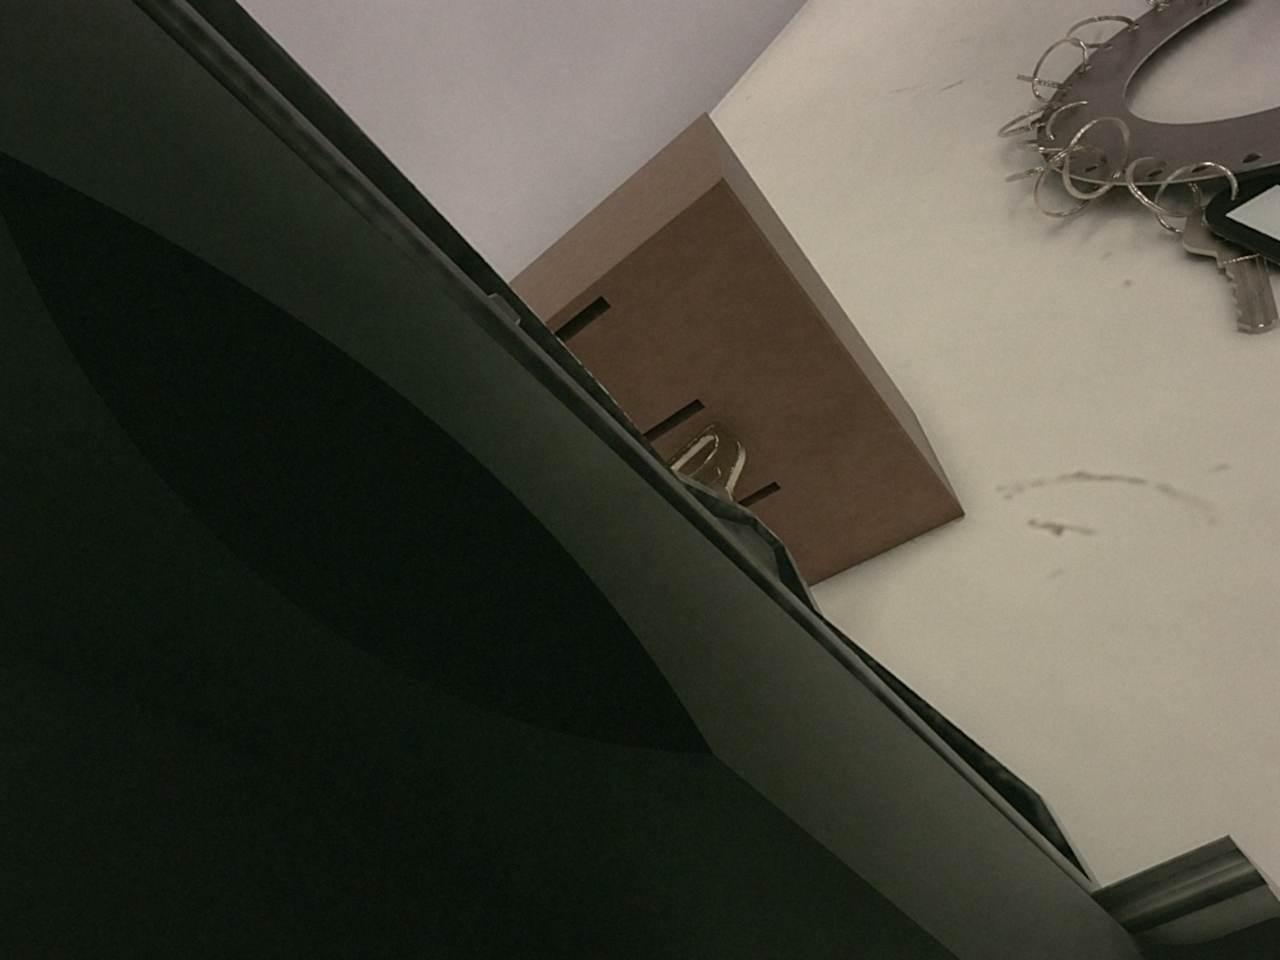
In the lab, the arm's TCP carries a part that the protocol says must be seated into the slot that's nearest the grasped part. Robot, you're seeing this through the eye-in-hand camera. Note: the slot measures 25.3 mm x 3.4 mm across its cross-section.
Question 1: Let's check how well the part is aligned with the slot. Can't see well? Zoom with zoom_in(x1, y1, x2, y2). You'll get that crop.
zoom_in(570, 290, 830, 550)
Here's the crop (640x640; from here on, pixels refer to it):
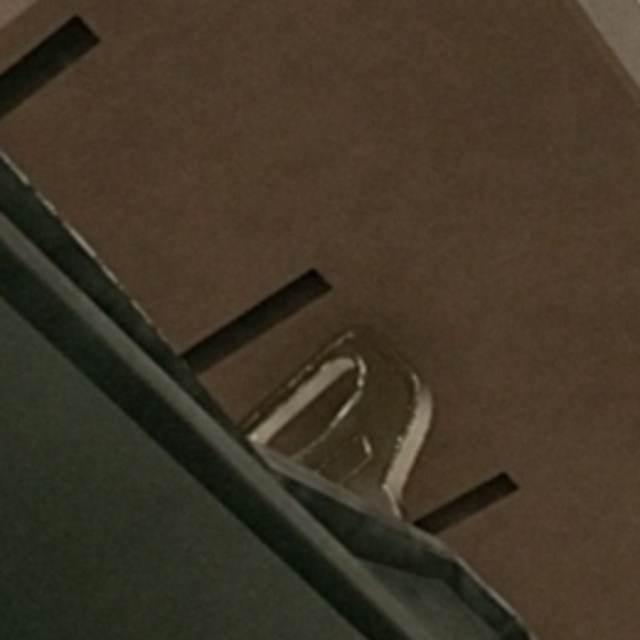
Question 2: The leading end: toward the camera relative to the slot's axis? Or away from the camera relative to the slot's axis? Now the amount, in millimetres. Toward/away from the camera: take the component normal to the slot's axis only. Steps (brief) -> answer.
Leading end at [293, 381], slot at [223, 342]
Gap along the axis ≈ 9.2 mm
Pushed straight in, it lands at [288, 324]
Its miss has a component of 14.6 px toward the camera
Scale that way ≈ 7.89 px/mm
Offset = 14.6 / 7.89 = 1.9 mm
=> Toward, 1.9 mm
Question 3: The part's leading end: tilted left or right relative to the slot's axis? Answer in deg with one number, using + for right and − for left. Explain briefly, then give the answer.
Leading end at [293, 381]
10 mm back along its center line: [319, 447]
If it were straight, that would be at [298, 449]
The difference has a component of 20.3 px right
At about 10.86 px/mm, that's 20.3 / 10.86 = 1.9 mm
Its back end leans asin(1.9 / 10) = 11° that way, so its leading end points left
=> -11
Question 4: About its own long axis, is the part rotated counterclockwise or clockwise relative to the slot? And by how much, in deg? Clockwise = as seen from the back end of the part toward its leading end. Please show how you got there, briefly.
Across its leading end, its midline runs from [226, 441] to [362, 318]
Matched to the slot, that would run from [220, 436] to [368, 324]
So it's rolled about 6° counterclockwise
=> Counterclockwise, 6°
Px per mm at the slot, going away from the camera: 7.8
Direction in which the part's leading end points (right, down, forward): [-0.18, -0.65, 0.74]
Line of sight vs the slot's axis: 37°
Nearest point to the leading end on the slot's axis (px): [225, 400]
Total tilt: 11°
